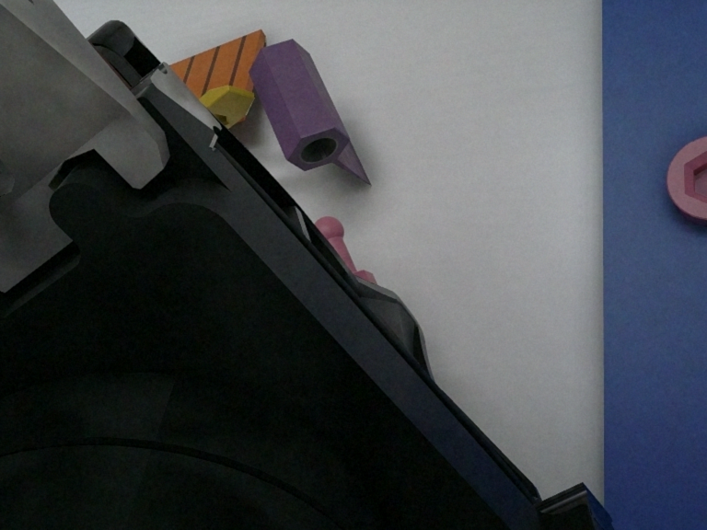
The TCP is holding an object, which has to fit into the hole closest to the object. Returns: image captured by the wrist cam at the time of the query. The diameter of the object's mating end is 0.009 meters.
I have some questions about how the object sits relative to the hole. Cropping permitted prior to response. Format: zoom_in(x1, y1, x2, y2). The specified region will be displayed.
zoom_in(160, 100, 350, 290)
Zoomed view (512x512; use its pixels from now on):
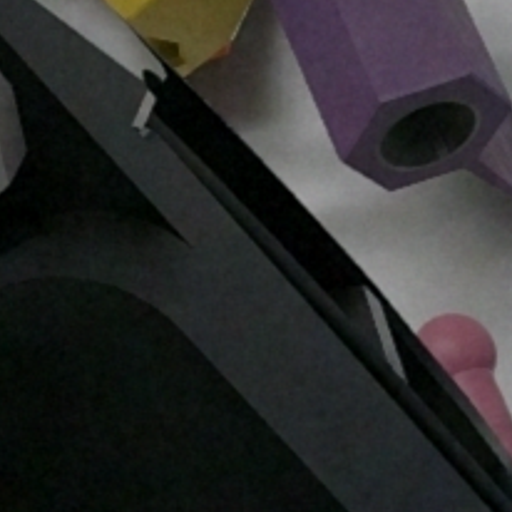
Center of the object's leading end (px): [437, 320]
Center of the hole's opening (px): [428, 135]
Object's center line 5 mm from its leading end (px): [455, 361]
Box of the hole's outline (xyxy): [380, 101, 475, 167]
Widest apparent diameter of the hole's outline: 101 px
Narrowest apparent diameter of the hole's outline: 55 px
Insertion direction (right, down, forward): [-0.37, -0.84, 0.40]
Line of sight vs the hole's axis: 57 deg
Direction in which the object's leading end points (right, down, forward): [-0.37, -0.84, 0.39]
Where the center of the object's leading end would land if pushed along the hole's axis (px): [357, 136]
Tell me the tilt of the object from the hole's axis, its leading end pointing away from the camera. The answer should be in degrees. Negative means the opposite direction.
-1
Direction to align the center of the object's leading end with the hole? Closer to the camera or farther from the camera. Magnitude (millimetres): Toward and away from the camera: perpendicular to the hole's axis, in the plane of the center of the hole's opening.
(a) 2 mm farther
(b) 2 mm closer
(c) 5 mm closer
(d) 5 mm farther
d
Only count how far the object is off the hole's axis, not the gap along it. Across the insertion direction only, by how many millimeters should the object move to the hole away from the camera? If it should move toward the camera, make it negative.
+5 mm
